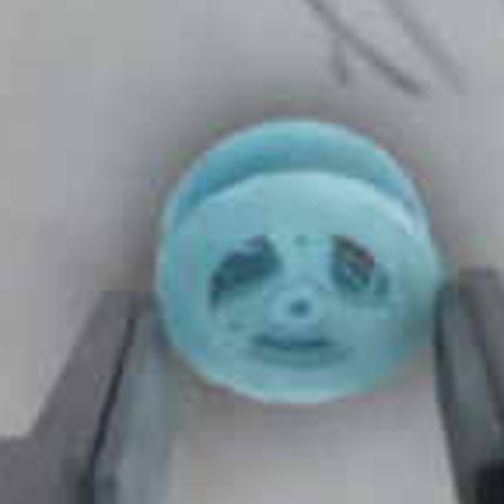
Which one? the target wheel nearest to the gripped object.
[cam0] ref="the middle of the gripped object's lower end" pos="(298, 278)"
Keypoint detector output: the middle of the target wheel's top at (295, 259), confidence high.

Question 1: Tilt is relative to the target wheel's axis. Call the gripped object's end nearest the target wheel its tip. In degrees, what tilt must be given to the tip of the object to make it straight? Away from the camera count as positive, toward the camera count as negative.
+23.3°

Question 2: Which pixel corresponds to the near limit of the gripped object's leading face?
(268, 167)

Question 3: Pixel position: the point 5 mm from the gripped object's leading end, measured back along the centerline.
(299, 308)

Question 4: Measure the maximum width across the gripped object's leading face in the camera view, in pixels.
276 px

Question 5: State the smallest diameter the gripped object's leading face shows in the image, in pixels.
212 px

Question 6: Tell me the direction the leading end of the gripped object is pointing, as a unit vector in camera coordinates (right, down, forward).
[-0.03, -0.62, 0.79]

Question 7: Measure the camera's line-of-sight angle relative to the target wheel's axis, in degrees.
15.2°

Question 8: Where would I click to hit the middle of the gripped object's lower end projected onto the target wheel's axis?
(298, 273)

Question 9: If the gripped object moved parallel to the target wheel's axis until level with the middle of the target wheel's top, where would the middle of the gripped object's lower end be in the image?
(295, 264)
